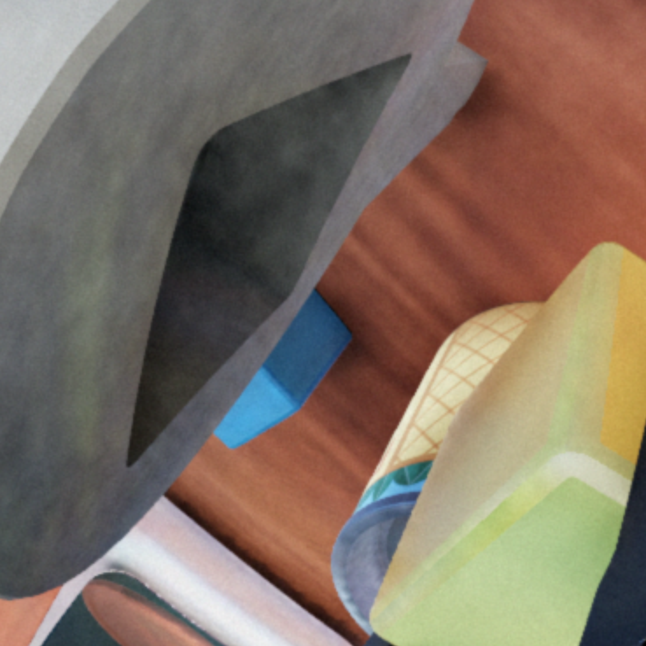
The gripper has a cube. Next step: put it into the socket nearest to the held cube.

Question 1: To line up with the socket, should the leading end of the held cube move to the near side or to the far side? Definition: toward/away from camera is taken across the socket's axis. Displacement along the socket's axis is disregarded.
Far side
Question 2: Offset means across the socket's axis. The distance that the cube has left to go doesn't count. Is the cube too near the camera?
Yes
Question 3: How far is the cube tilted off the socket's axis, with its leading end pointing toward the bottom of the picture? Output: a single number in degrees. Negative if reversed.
0
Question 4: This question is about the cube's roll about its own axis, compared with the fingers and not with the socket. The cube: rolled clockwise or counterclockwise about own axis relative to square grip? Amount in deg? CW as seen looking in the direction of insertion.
Clockwise, 1 deg
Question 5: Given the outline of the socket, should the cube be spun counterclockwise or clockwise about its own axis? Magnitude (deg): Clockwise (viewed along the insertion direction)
0 deg
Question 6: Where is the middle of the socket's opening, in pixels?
(264, 246)
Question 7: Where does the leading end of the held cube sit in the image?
(483, 424)
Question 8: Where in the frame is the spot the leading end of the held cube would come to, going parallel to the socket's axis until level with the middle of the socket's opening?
(239, 264)
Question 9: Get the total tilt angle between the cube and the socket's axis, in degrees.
1 deg
